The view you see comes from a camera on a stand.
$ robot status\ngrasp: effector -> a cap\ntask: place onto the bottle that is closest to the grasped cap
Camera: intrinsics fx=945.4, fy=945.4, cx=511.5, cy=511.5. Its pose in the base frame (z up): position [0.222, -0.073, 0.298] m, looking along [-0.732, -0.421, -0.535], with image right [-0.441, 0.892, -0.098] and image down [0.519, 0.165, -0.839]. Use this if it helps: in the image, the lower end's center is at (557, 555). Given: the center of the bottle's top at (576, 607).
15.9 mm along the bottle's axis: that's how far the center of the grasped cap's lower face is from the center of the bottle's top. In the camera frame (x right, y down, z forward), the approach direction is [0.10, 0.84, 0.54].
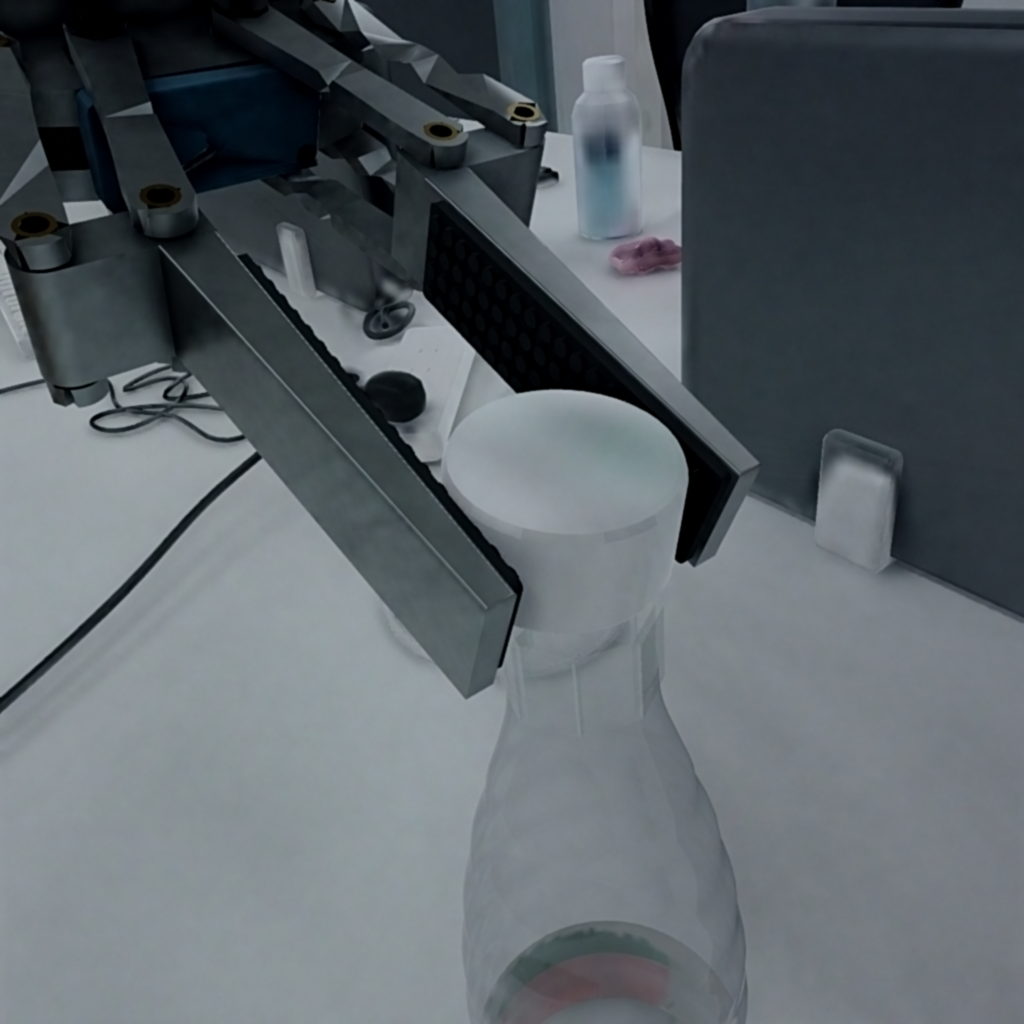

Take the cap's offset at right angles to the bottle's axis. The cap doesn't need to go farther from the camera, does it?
Yes, it does.

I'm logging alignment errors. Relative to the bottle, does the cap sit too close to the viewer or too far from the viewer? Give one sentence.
It sits too close to the viewer.

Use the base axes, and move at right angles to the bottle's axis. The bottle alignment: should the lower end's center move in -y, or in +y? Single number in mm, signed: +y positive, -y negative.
-2

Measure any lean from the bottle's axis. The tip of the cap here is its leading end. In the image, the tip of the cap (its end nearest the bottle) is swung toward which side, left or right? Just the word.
left

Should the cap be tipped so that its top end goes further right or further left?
left

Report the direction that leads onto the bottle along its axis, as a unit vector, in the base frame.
[0.00, 0.00, -1.00]

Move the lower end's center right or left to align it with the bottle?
right

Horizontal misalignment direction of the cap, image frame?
left

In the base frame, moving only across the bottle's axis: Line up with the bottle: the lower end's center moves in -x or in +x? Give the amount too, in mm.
-x, 8 mm

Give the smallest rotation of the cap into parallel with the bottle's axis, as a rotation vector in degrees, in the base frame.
[10, -4, 0]

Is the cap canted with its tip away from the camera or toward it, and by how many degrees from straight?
Tip away from the camera, 8°

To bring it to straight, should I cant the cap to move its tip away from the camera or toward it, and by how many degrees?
Tip toward the camera, 8°

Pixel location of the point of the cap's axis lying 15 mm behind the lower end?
(563, 475)

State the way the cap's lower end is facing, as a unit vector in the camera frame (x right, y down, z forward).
[-0.02, 0.76, 0.65]

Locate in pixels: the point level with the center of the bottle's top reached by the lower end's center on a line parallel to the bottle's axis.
(565, 638)
